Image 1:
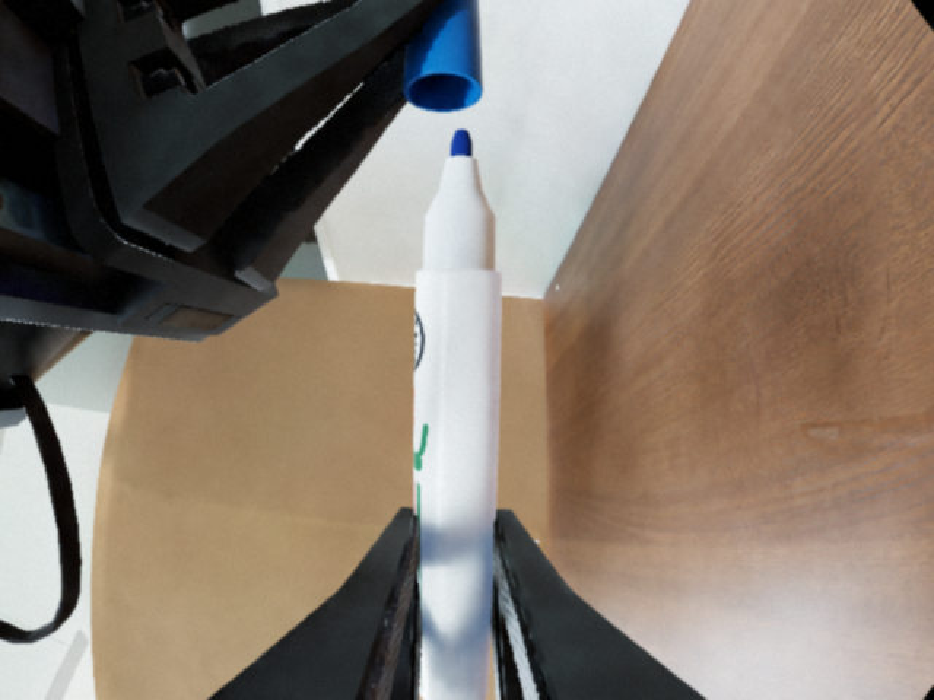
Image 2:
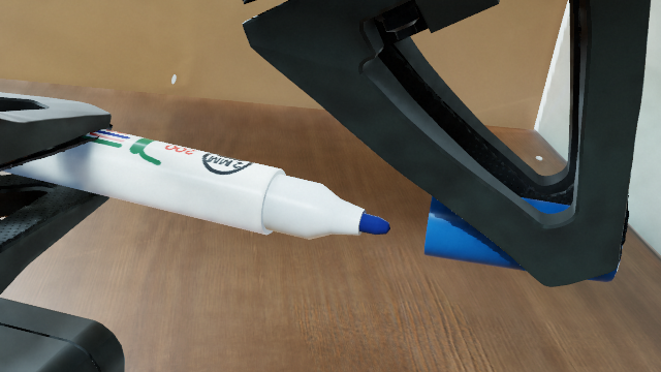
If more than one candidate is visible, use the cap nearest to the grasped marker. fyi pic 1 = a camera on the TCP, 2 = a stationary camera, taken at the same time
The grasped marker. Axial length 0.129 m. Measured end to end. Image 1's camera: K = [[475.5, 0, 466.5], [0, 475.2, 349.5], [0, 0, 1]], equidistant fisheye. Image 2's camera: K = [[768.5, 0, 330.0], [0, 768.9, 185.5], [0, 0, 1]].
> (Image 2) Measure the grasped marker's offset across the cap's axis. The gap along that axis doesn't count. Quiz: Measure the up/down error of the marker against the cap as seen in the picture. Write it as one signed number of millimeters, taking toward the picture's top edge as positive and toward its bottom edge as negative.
-3.3 mm
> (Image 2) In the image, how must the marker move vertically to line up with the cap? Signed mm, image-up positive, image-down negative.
+3.3 mm
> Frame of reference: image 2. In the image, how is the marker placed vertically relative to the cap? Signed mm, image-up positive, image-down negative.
-3.3 mm
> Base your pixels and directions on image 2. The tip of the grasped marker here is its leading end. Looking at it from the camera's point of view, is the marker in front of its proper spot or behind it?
behind
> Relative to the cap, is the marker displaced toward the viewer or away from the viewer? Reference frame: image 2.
Away from the viewer
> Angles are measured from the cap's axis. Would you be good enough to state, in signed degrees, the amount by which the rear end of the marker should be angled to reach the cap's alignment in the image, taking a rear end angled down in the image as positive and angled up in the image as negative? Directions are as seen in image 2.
+3.9°
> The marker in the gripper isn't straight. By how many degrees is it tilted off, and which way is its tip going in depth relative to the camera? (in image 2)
6.1°, tip toward the camera
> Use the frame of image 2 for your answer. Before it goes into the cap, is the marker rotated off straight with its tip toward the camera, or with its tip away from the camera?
It's rotated with its tip toward the camera.
